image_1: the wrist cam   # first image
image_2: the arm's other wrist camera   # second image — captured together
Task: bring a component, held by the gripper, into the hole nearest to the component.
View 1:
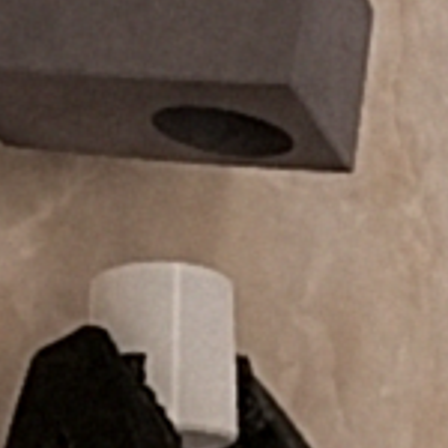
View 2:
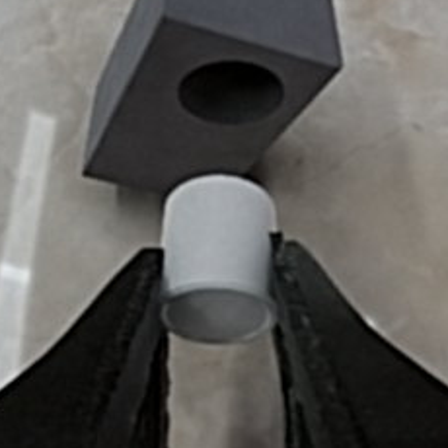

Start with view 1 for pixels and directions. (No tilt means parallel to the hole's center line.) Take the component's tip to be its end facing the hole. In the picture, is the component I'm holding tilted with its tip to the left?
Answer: Yes

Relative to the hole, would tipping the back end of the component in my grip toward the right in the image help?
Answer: No

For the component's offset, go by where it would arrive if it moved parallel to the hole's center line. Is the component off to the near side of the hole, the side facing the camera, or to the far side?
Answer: far

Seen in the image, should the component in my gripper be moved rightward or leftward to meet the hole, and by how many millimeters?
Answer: Rightward, 4 mm

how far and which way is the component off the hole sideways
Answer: 4 mm left

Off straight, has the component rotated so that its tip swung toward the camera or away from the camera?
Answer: Away from the camera
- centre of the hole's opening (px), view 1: [222, 133]
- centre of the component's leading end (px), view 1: [161, 288]
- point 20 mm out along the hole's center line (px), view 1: [197, 268]
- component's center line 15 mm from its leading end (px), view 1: [162, 392]
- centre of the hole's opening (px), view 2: [231, 94]
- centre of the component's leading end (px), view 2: [220, 213]
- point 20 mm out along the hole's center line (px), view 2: [231, 186]
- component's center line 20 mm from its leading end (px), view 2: [216, 307]
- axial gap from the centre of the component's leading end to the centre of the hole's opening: 24 mm
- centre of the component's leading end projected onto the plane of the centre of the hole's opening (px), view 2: [221, 107]
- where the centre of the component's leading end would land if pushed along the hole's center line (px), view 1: [192, 131]

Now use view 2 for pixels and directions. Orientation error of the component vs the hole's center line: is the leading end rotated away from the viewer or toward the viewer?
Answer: away
